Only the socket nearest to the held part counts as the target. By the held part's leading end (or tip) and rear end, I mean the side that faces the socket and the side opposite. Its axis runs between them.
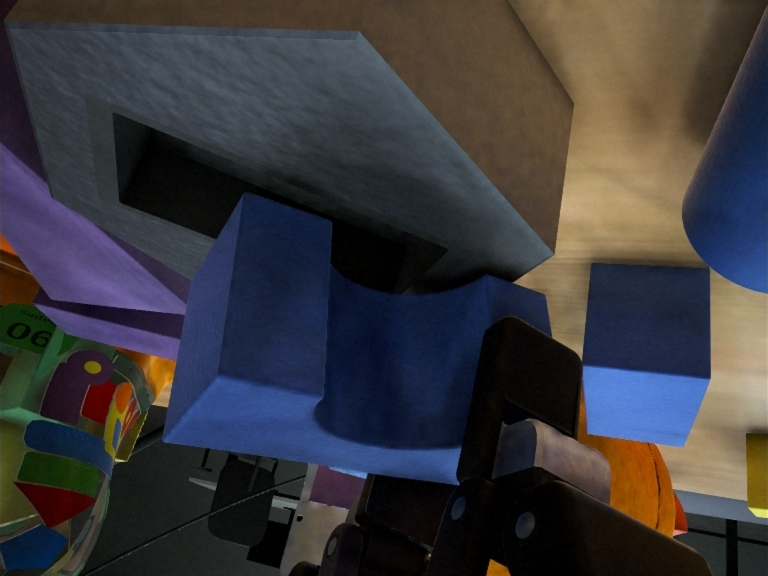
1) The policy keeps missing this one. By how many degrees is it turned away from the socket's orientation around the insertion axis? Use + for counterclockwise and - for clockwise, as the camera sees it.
-9°
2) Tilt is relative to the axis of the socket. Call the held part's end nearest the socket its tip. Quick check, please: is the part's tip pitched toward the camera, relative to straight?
No
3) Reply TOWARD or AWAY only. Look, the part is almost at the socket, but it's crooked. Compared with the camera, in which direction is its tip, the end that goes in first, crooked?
AWAY
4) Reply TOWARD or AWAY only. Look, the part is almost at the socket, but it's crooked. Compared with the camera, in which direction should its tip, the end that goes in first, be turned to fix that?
TOWARD
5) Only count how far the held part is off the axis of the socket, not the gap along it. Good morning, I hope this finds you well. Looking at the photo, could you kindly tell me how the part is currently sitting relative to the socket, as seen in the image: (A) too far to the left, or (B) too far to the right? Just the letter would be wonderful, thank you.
B
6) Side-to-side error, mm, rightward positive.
26.1 mm
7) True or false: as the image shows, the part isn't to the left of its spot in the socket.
True
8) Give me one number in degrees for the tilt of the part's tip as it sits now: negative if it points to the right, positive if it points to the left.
+12°
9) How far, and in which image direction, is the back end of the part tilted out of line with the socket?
12° to the right
